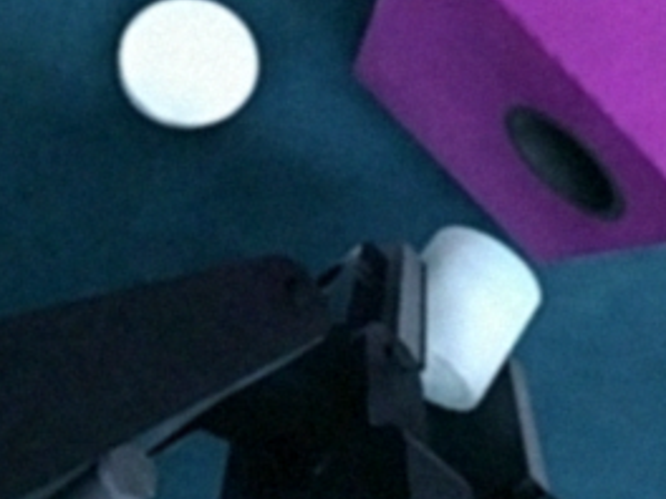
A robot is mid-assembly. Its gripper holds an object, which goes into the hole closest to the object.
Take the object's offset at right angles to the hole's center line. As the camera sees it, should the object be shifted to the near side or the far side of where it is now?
the near side
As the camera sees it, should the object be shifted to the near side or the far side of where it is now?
the near side
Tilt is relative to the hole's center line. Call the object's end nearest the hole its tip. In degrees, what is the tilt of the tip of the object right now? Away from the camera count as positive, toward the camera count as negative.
+15°
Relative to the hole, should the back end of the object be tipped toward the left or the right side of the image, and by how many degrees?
Toward the left side, 7 degrees
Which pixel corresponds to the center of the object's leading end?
x=486, y=269
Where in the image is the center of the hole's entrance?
x=562, y=164
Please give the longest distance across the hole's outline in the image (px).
128 px
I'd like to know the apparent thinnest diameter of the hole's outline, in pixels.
48 px
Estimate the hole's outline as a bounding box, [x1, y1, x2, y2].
[514, 116, 613, 211]
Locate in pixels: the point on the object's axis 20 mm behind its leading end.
x=432, y=347
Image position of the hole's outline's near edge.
x=579, y=145
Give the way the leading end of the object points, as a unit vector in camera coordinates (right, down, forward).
[0.50, -0.64, 0.59]
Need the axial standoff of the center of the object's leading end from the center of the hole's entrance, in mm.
23.7 mm
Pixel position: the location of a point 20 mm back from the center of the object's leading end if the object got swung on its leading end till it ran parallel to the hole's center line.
x=417, y=343
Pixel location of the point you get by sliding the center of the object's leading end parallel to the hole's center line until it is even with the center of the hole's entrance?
x=559, y=190
